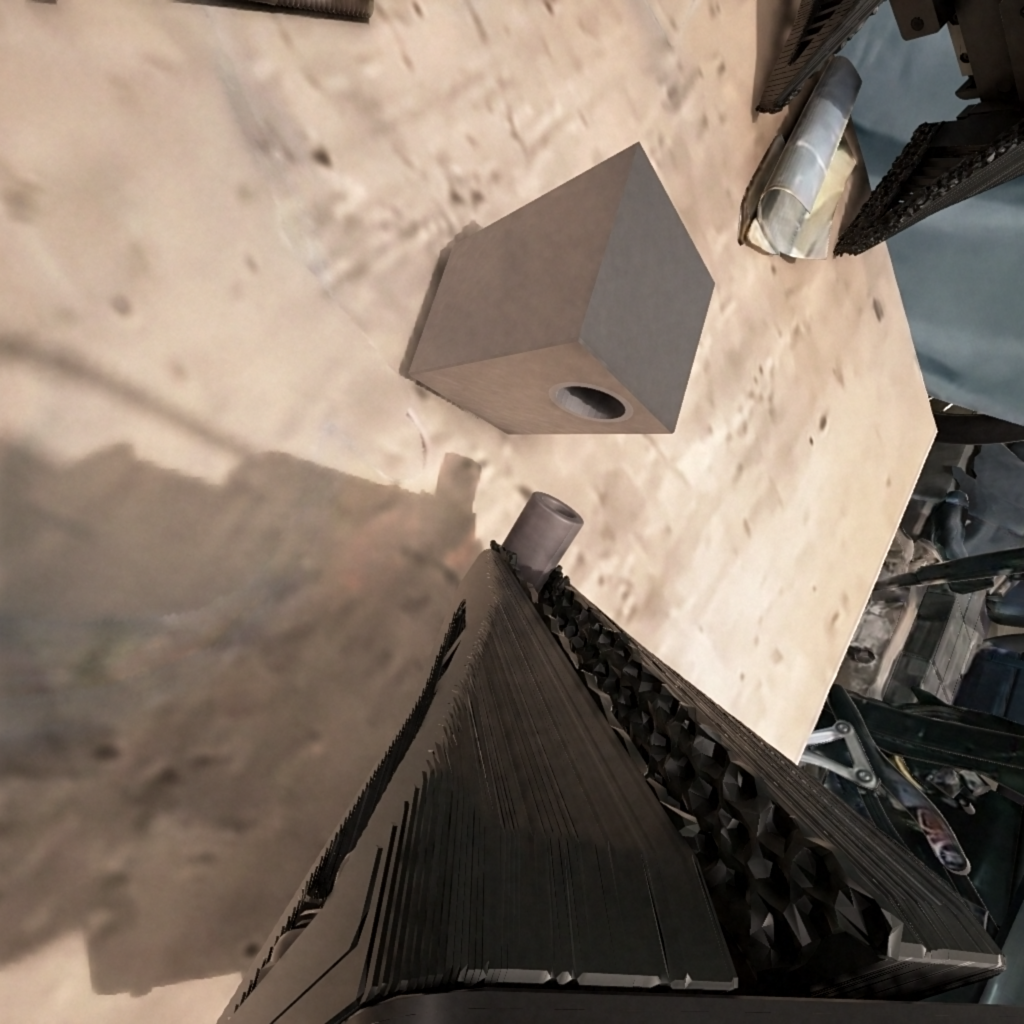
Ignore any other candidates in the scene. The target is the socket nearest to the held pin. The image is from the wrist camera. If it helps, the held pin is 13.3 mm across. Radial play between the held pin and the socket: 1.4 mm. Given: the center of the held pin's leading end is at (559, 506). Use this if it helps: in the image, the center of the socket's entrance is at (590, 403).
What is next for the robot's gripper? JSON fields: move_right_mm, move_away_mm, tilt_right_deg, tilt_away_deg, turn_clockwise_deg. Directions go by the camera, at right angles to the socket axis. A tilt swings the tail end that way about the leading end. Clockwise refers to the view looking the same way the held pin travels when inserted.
{"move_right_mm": 0.0, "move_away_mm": -0.5, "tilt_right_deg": 15, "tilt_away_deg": -23, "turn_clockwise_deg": 0}
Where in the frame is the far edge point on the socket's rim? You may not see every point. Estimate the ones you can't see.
(586, 416)
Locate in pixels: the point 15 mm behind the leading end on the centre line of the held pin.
(525, 559)
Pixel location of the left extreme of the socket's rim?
(555, 394)
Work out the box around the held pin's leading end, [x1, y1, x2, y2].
[533, 490, 585, 524]
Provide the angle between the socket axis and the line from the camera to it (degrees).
67 deg
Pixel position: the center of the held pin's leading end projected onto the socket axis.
(559, 506)
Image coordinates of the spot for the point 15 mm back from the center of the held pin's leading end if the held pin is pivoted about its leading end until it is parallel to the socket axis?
(539, 571)
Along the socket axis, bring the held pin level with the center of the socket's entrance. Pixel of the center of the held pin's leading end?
(589, 404)
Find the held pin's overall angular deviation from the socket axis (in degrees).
27 deg
